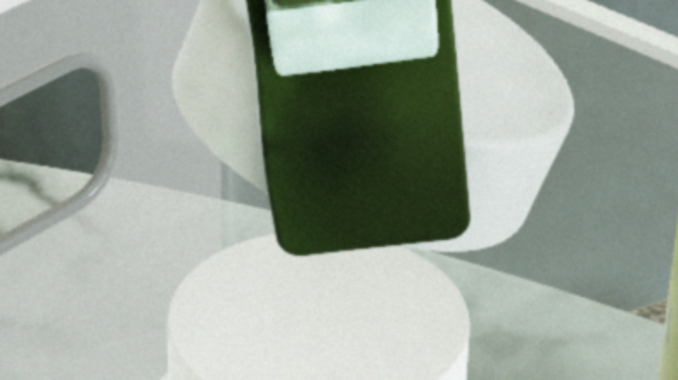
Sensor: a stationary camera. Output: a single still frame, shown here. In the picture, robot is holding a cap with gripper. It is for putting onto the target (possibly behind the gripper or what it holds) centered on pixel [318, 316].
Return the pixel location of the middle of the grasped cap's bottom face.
(351, 138)
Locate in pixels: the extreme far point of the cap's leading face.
(348, 53)
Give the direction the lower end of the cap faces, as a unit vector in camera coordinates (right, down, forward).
[-0.38, 0.84, 0.38]
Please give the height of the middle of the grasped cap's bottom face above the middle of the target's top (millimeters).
36 mm
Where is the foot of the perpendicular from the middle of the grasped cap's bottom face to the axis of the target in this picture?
(324, 89)
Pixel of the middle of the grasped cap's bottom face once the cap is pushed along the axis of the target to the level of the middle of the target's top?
(344, 369)
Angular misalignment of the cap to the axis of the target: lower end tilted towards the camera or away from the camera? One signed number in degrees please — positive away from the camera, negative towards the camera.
-4.4
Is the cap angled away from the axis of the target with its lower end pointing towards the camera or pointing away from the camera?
towards
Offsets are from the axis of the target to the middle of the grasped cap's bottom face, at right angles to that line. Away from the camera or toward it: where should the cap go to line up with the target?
Away from it
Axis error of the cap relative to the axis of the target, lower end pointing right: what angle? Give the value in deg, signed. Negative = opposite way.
-19.9
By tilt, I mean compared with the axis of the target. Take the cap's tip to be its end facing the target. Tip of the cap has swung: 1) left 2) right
1
